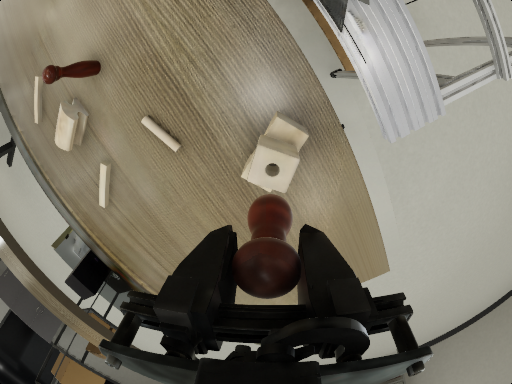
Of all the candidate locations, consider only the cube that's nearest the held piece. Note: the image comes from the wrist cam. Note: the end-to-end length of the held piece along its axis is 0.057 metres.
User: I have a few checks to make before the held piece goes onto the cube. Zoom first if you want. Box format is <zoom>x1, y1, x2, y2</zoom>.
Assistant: <zoom>150, 110, 410, 370</zoom>
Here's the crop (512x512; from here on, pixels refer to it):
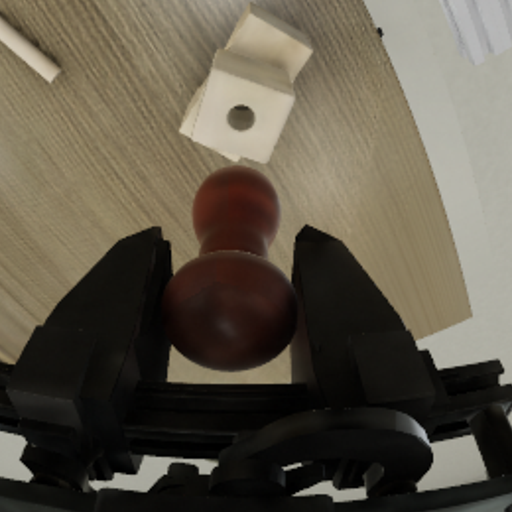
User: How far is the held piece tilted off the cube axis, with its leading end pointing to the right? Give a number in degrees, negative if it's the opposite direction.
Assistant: 0.0
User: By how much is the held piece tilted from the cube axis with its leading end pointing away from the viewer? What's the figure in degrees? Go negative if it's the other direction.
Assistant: +6.3
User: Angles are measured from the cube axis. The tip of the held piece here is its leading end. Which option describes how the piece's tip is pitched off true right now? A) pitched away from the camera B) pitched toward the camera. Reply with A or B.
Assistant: A
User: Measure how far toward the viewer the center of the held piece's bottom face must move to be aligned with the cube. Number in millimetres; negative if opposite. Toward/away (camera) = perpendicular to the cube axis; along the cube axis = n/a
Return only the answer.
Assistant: +10.9
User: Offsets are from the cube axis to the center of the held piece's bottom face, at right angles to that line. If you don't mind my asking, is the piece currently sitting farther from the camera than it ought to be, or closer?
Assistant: farther
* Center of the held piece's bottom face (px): (237, 201)
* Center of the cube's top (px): (241, 119)
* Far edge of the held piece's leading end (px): (234, 235)
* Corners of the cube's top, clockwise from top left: (211, 68), (297, 97), (267, 166), (187, 140)
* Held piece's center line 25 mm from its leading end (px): (234, 251)
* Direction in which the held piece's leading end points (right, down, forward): [0.09, -0.40, 0.91]
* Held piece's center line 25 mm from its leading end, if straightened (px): (233, 259)
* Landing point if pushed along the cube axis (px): (240, 147)
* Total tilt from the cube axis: 6.3°
